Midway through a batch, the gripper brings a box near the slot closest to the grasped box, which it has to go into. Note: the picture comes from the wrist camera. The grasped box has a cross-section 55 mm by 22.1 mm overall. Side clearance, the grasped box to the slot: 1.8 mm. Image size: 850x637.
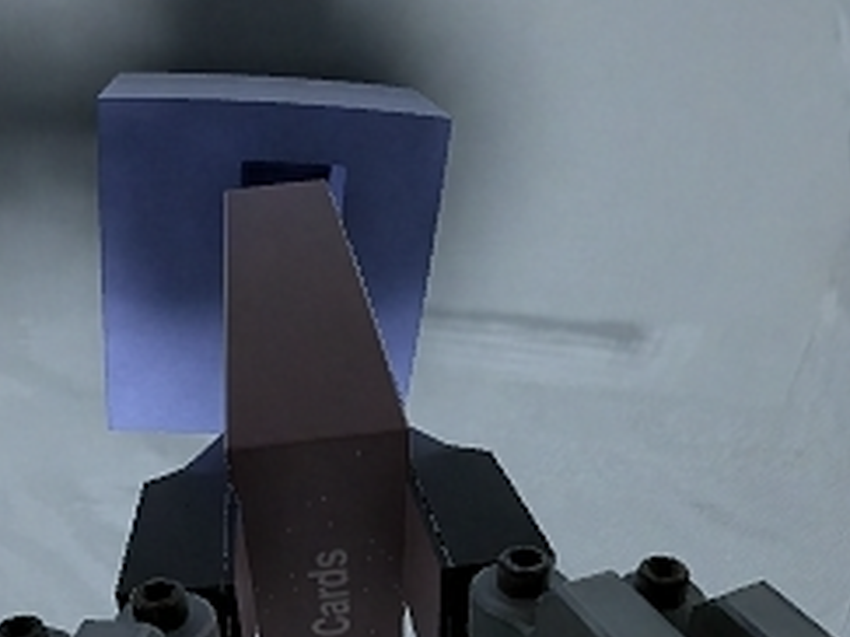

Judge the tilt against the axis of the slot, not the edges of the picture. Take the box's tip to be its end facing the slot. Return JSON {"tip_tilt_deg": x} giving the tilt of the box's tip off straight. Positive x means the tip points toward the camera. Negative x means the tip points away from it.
{"tip_tilt_deg": 3}
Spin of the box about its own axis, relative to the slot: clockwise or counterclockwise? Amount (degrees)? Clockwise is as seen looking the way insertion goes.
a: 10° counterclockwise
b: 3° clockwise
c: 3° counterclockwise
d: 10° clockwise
a
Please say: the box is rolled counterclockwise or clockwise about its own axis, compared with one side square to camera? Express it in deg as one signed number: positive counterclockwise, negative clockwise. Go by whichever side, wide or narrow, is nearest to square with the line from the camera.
-2
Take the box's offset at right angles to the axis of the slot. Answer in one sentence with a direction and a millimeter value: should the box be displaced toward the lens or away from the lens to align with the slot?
It should be displaced 4.6 mm away from the lens.
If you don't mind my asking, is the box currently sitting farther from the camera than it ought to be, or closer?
closer
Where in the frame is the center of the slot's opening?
(285, 271)
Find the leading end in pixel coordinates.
(287, 296)
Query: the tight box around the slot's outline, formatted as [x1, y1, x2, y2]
[230, 160, 346, 372]
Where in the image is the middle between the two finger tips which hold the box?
(307, 433)
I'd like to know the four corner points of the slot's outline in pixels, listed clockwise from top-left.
(241, 160), (346, 166), (323, 372), (230, 368)
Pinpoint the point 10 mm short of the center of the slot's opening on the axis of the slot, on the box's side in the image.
(288, 287)
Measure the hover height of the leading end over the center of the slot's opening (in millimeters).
25.8
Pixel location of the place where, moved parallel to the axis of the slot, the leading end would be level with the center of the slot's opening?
(280, 256)
